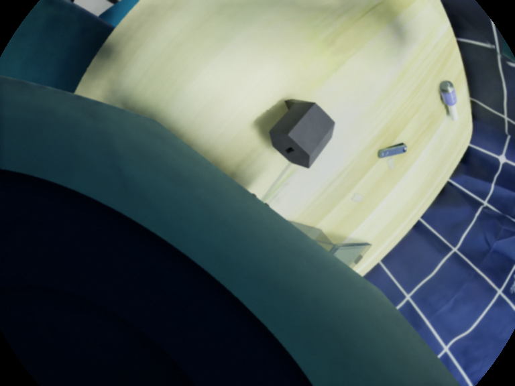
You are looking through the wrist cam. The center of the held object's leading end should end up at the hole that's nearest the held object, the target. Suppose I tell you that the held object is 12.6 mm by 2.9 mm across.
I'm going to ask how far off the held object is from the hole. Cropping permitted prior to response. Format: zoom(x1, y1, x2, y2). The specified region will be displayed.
zoom(240, 100, 340, 200)
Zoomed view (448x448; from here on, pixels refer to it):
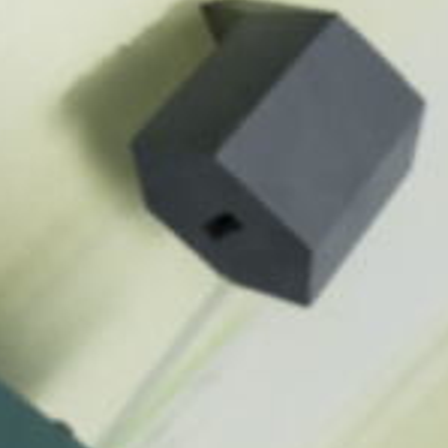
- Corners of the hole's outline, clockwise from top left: (199, 226), (227, 211), (244, 226), (215, 241)
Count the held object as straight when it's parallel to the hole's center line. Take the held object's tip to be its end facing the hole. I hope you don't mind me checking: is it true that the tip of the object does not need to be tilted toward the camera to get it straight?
Yes
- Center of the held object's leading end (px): (224, 283)
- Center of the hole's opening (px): (221, 226)
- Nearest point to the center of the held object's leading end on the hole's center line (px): (194, 259)
